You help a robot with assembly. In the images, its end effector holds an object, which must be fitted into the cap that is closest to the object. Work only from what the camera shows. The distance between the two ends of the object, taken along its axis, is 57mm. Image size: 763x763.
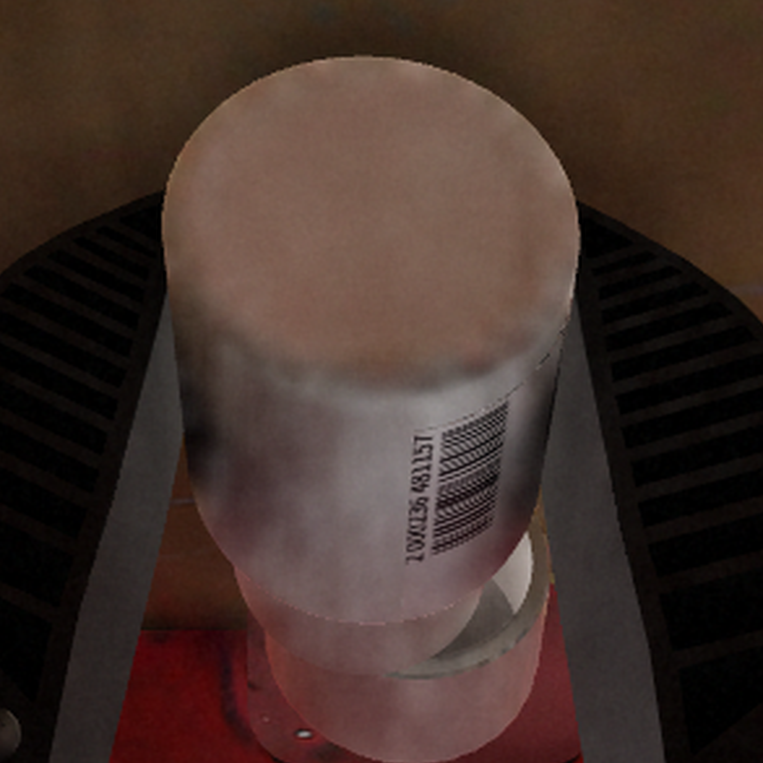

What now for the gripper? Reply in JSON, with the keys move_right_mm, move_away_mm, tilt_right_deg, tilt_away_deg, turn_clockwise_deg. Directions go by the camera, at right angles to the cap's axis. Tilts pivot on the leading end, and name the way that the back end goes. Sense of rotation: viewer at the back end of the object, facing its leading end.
{"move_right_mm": 4.7, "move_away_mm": 3.0, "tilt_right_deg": 0, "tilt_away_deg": 12, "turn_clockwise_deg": 0}
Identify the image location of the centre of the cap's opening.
(404, 546)
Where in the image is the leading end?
(358, 546)
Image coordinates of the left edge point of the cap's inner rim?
(278, 534)
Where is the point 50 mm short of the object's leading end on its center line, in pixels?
(367, 254)
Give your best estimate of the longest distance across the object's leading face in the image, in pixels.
257 px
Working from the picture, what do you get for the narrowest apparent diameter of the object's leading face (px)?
239 px
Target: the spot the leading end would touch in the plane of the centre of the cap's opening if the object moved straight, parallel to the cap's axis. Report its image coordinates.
(358, 566)
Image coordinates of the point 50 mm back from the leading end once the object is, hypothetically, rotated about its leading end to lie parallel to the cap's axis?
(371, 167)
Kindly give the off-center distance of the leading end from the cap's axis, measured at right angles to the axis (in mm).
5.6 mm
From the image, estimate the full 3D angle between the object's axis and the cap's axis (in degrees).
12°
